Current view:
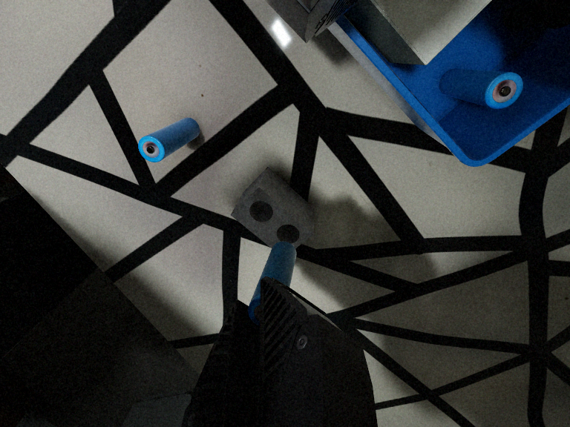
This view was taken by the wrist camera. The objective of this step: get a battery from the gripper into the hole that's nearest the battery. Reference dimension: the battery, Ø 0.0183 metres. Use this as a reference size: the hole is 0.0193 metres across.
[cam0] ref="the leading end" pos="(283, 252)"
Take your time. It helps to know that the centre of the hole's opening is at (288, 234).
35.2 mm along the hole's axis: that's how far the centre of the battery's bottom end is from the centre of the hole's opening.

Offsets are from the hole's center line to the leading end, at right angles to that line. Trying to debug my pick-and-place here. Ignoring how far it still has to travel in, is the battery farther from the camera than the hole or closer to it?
Closer
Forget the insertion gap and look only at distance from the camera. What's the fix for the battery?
Move it away from the camera.
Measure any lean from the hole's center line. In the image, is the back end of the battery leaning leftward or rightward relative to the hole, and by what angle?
Leftward, 3°
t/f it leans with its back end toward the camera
true
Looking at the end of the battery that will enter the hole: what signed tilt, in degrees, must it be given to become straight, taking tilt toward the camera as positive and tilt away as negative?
9°
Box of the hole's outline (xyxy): [276, 224, 299, 243]
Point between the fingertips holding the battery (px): (268, 304)
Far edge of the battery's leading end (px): (282, 263)
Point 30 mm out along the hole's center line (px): (284, 256)
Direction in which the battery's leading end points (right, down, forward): [0.13, -0.33, 0.94]
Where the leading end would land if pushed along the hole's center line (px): (288, 226)
